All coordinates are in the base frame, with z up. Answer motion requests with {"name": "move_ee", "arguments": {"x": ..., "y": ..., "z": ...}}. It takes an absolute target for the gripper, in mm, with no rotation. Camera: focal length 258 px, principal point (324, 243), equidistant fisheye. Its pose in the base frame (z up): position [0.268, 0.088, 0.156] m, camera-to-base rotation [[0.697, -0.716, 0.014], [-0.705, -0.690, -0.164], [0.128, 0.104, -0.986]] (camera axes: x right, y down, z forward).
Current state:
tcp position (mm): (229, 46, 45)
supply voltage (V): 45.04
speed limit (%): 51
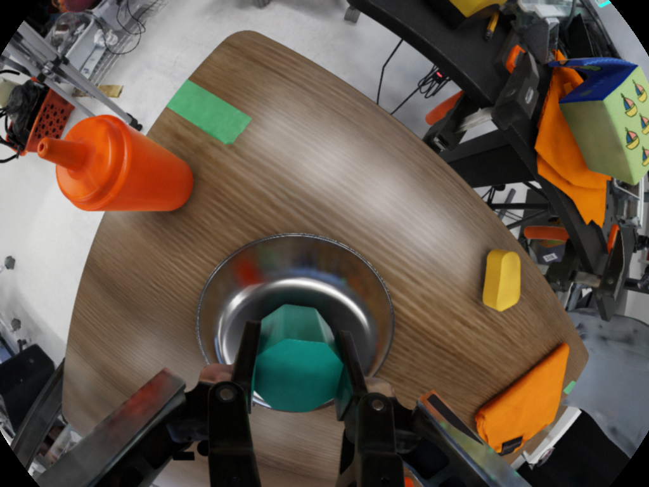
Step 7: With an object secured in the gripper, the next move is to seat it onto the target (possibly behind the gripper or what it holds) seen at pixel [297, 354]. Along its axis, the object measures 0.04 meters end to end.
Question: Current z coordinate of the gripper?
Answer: 45 mm
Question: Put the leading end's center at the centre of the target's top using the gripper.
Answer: {"name": "move_ee", "arguments": {"x": 220, "y": 36, "z": 42}}
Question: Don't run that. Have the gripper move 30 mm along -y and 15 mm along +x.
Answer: {"name": "move_ee", "arguments": {"x": 244, "y": 16, "z": 45}}
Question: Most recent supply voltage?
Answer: 45.04 V
